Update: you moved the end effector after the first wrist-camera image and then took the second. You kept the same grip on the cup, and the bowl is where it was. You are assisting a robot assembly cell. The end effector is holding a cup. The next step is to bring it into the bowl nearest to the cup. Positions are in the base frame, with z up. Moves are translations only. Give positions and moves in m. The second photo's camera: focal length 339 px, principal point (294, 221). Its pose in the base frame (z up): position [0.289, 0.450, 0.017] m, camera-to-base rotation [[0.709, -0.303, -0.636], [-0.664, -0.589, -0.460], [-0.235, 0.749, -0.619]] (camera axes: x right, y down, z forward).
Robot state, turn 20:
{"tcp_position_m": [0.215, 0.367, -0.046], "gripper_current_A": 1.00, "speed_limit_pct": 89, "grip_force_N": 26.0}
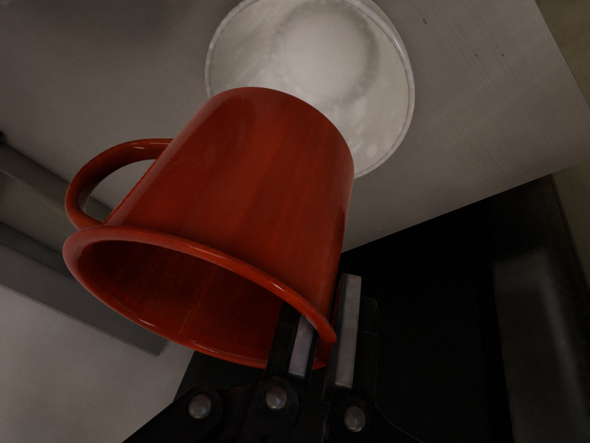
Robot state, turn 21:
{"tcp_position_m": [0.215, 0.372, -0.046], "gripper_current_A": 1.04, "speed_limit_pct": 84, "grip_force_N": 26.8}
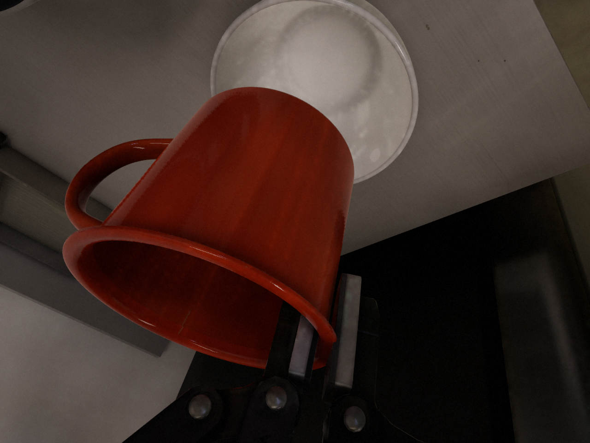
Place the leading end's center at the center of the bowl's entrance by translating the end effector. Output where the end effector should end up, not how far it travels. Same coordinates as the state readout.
[0.206, 0.358, -0.114]
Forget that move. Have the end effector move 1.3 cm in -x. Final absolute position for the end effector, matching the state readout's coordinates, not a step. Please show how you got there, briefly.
Now at [0.215, 0.372, -0.046]
Move by [-0.013, 0.000, 0.000]
x: 0.215 - 0.013 = 0.202
y: 0.372 + 0.000 = 0.372
z: -0.046 + 0.000 = -0.046
Final answer: [0.202, 0.372, -0.046]
